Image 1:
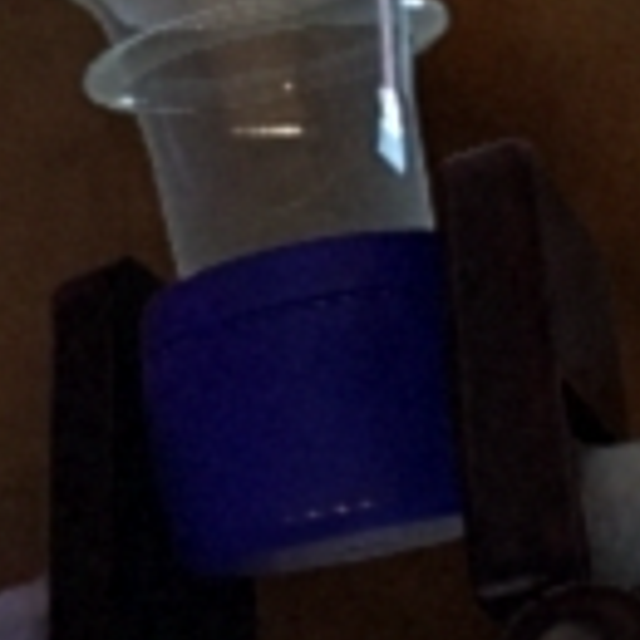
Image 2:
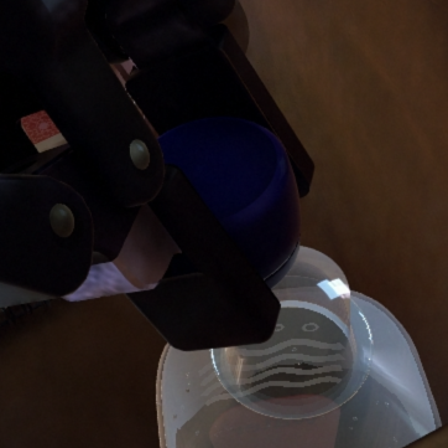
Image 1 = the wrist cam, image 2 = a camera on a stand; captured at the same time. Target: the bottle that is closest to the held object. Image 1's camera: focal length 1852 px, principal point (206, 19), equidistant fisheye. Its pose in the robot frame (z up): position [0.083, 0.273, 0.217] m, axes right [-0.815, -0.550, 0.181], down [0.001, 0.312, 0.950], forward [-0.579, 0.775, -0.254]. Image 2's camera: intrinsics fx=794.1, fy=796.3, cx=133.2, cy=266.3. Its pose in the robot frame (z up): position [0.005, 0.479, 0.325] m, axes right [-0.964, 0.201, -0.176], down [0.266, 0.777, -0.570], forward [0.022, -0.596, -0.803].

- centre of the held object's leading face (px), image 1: (313, 281)
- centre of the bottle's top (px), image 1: (307, 255)
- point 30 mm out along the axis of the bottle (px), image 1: (371, 588)
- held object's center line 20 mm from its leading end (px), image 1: (360, 524)
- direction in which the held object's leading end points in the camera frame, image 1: [-0.17, -0.91, 0.37]
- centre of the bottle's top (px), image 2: (287, 293)
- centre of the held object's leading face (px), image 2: (225, 249)
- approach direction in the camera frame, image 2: [0.18, 0.57, 0.80]
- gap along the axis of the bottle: 3.9 mm
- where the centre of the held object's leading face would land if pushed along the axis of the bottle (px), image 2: (227, 260)
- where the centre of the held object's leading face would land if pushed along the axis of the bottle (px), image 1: (303, 234)

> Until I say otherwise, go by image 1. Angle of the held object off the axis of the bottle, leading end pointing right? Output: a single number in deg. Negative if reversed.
+0.1

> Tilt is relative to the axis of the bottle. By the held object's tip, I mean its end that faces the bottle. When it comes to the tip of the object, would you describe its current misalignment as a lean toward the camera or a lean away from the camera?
Away

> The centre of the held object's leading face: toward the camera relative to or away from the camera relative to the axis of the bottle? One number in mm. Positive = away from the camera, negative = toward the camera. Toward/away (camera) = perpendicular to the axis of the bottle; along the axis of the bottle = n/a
-14.0

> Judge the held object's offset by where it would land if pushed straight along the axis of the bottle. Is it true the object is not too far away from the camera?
Yes

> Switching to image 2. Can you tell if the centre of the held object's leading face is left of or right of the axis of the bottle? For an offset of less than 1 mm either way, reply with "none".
left
